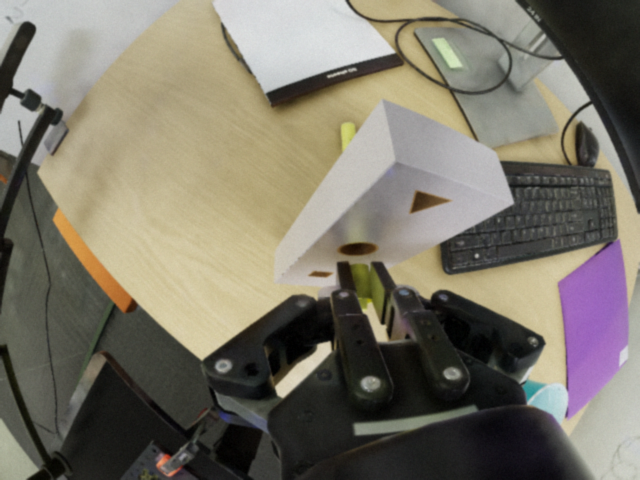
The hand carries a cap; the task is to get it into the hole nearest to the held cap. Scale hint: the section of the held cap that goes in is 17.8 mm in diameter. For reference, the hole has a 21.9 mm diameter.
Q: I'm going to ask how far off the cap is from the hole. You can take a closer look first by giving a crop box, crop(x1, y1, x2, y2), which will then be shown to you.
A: crop(310, 220, 410, 320)
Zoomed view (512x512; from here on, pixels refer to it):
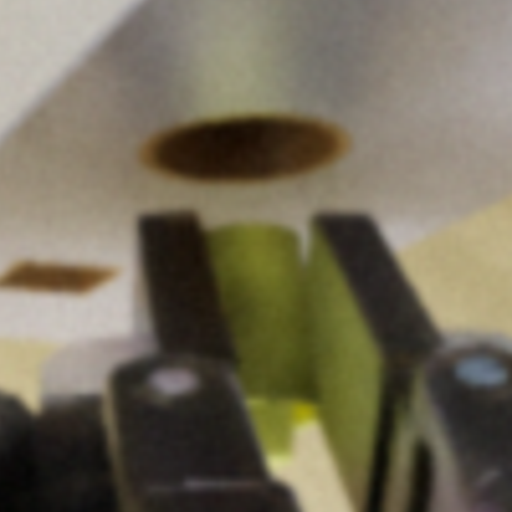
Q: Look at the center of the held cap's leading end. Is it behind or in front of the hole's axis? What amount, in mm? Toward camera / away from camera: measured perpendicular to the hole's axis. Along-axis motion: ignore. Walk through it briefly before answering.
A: Leading end at (243, 244), hole at (244, 151)
Gap along the axis ≈ 7.0 mm
Pushed straight in, it lands at (240, 191)
Its miss has a component of 39.2 px away from the viewer
Scale that way ≈ 2.59 px/mm
Offset = 39.2 / 2.59 = 15.1 mm
Answer: Behind, 15.1 mm
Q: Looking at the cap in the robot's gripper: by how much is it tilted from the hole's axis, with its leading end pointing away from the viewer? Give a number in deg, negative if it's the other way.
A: 5
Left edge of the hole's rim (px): (150, 157)
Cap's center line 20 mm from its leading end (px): (253, 399)
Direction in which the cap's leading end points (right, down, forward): [-0.01, -0.89, 0.45]
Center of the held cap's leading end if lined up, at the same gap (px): (248, 209)
